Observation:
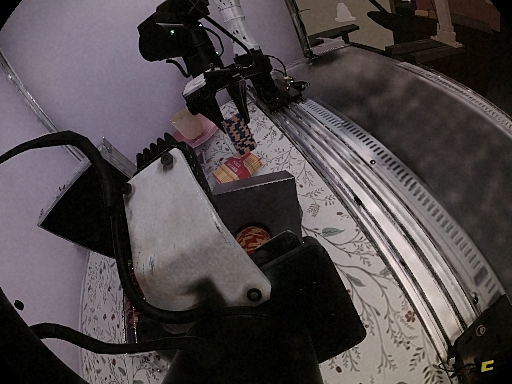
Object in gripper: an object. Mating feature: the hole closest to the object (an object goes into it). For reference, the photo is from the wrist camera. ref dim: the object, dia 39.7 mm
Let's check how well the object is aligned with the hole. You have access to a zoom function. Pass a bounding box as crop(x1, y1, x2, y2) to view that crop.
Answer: crop(200, 180, 300, 280)
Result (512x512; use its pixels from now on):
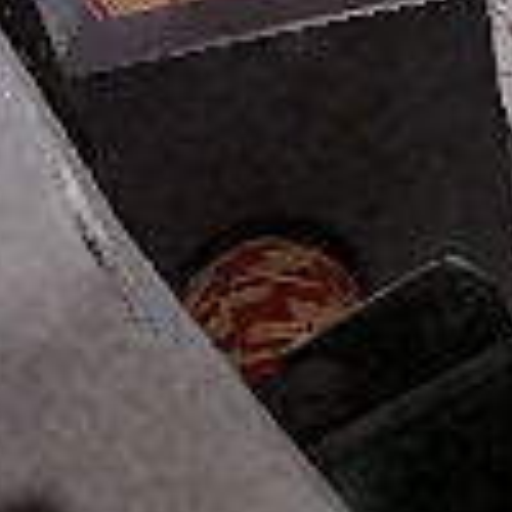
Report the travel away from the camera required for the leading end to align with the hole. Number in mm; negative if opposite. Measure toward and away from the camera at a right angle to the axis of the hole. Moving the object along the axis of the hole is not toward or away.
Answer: 0.7
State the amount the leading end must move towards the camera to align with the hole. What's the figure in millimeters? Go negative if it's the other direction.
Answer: -0.7
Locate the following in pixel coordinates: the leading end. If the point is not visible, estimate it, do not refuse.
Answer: x=272, y=324
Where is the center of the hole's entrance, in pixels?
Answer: x=273, y=309
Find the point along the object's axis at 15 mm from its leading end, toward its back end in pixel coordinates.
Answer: x=275, y=356
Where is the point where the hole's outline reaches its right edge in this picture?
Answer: x=373, y=290
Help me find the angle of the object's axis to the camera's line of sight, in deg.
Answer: 26°
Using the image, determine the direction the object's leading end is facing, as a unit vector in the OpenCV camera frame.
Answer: [-0.05, -0.20, 0.98]
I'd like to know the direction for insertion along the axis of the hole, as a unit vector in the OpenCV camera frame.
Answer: [-0.10, -0.27, 0.96]
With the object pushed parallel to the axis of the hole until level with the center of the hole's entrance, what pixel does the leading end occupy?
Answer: x=269, y=307
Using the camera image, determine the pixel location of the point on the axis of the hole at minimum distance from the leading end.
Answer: x=276, y=326
